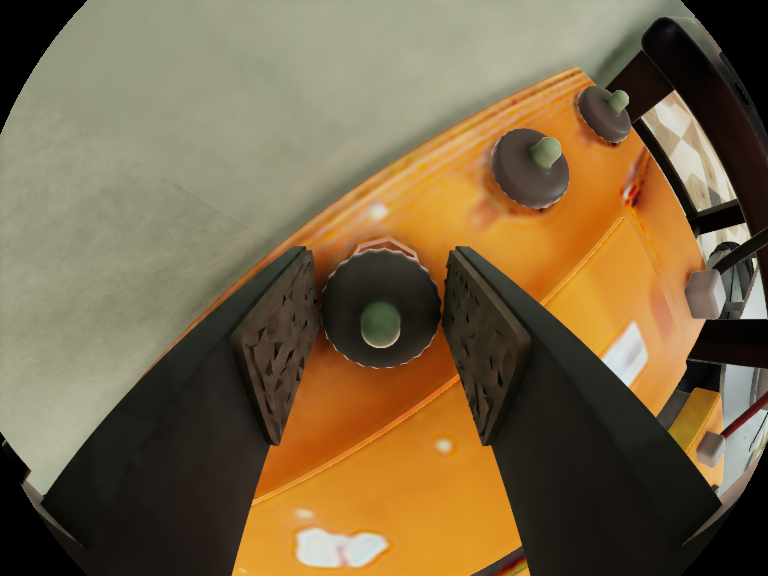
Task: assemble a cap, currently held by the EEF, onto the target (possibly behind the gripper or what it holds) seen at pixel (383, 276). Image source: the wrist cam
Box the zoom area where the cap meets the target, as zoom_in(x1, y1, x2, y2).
zoom_in(260, 190, 500, 430)
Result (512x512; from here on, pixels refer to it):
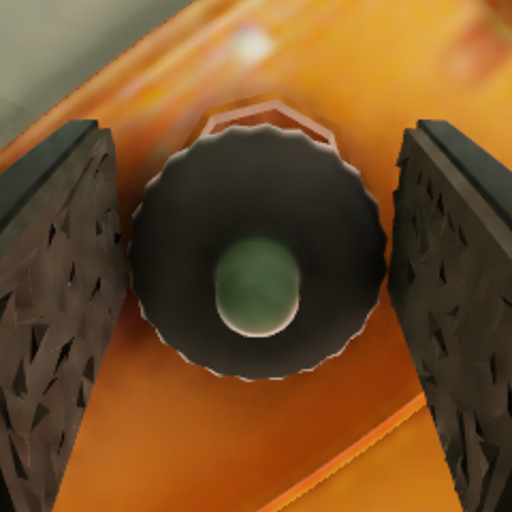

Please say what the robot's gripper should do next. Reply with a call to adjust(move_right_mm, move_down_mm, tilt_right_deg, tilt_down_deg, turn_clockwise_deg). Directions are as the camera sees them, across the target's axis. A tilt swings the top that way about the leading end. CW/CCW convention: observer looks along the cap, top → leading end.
adjust(0.7, -9.8, -1, -16, 0)

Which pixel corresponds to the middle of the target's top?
[263, 184]

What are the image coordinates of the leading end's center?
[257, 246]

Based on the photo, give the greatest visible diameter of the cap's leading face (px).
245 px

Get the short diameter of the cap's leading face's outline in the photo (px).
235 px

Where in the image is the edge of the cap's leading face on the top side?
[257, 122]

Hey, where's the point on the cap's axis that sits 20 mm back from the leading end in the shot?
[257, 293]

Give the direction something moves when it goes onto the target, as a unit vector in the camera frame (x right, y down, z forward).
[0.01, 0.07, 1.00]

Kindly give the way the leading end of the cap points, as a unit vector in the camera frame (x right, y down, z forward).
[-0.01, -0.20, 0.98]

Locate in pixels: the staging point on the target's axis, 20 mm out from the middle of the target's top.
[261, 167]

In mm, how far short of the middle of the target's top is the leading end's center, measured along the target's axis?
Unclear when looking along the axis: probably 0 to 9 mm. A side view would settle it.

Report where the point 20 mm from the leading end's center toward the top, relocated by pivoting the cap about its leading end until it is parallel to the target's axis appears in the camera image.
[253, 245]

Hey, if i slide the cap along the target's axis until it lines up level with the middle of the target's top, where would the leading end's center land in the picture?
[258, 246]
